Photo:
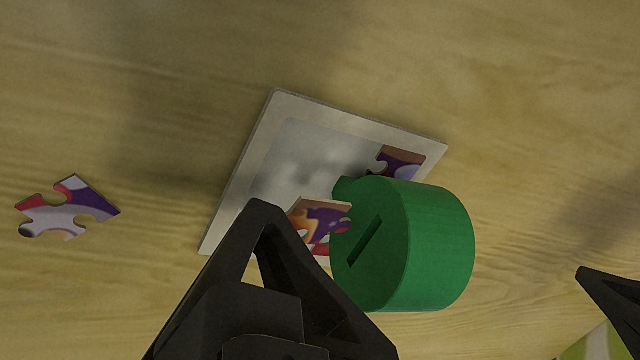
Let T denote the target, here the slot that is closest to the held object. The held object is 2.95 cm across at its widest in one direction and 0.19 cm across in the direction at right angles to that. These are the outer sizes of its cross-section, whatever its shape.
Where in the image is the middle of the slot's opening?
(363,241)
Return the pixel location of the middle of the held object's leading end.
(349,226)
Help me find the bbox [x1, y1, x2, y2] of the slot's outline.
[346, 213, 382, 268]
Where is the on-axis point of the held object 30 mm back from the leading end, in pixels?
(300,221)
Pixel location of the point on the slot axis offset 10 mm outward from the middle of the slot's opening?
(346,240)
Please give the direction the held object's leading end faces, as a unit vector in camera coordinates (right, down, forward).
[0.75, 0.14, 0.64]
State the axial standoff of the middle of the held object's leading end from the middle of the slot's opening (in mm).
7 mm
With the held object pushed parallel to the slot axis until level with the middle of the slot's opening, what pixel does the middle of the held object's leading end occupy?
(360,227)
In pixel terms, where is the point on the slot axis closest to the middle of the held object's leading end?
(352,240)
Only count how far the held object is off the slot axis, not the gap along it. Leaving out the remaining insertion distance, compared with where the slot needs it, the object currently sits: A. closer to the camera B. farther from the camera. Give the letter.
B
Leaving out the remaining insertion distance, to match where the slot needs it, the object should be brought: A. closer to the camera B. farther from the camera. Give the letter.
A
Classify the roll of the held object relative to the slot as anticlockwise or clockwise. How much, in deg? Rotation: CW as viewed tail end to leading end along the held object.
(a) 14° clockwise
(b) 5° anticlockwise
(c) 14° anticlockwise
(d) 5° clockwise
d
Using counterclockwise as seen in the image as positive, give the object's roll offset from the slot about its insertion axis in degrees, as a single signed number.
-5
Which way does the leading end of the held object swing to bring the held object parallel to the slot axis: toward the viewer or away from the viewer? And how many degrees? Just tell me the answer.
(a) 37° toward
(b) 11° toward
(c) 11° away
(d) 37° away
b
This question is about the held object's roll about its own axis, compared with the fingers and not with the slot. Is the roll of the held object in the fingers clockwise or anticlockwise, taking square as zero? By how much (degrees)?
0°
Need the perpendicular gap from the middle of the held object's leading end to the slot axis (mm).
8 mm
